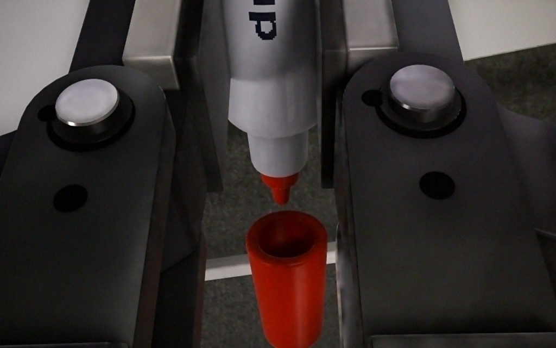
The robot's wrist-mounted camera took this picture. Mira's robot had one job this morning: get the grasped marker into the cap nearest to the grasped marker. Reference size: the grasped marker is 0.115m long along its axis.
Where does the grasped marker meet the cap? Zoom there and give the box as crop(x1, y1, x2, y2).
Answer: crop(120, 50, 410, 340)
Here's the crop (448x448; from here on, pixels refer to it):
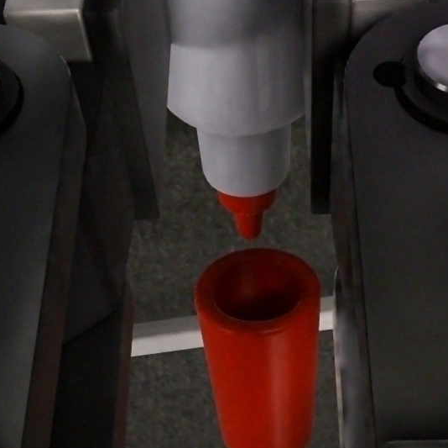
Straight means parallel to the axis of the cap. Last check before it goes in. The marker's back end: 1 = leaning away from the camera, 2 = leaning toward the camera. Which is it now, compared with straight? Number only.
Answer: 2
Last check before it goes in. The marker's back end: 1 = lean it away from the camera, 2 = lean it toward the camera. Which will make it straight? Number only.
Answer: 1
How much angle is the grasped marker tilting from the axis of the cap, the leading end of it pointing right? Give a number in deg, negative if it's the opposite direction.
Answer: -0.7
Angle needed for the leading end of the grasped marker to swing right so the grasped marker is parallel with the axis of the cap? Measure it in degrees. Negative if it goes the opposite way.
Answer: 0.7
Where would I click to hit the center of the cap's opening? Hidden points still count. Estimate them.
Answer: (257, 285)
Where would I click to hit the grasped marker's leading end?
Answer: (250, 241)
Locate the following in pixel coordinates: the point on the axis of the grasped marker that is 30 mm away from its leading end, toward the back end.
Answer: (239, 40)
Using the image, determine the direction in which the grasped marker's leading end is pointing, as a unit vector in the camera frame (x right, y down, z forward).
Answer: [0.04, 0.72, 0.70]
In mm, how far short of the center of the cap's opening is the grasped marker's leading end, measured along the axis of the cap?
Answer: 5 mm
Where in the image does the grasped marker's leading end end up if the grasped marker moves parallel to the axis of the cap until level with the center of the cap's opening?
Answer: (252, 272)
